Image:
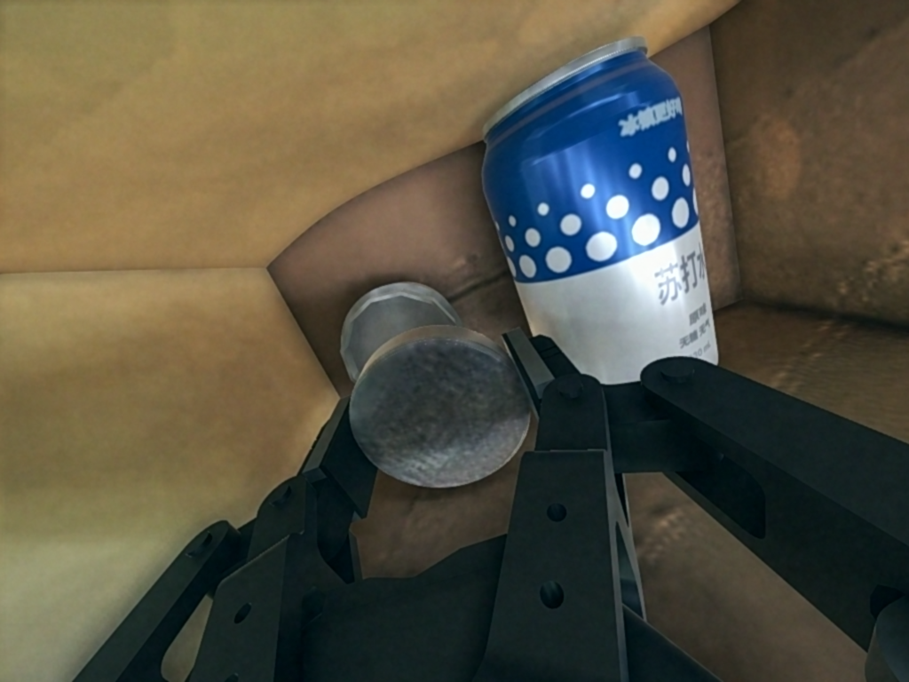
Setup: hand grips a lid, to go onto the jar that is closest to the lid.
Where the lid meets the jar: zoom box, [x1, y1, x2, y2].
[280, 190, 630, 540]
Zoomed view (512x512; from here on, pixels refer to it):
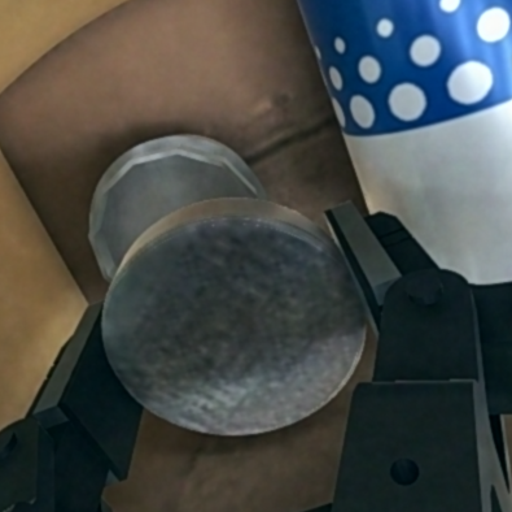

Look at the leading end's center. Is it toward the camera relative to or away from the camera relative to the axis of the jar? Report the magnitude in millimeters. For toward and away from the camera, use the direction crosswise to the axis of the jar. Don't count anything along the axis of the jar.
Away, 5.8 mm

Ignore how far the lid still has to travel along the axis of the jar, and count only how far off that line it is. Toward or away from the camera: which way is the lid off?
Away from the camera

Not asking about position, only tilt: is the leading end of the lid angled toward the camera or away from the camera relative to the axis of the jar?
Toward

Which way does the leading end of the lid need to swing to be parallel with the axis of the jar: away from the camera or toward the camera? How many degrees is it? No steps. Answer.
Away, 4.9 deg

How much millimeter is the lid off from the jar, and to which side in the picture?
16.7 mm to the right

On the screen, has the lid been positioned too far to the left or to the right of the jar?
It has been positioned too far to the right.

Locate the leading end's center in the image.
[235, 308]

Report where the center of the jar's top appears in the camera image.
[179, 237]

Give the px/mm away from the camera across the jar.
3.3

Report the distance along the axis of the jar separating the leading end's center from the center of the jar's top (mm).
26.7 mm

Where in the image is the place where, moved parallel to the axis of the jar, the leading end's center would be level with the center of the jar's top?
[234, 263]

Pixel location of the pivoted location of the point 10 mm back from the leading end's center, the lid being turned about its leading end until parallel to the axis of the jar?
[236, 331]

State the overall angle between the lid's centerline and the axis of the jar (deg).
4.9 deg
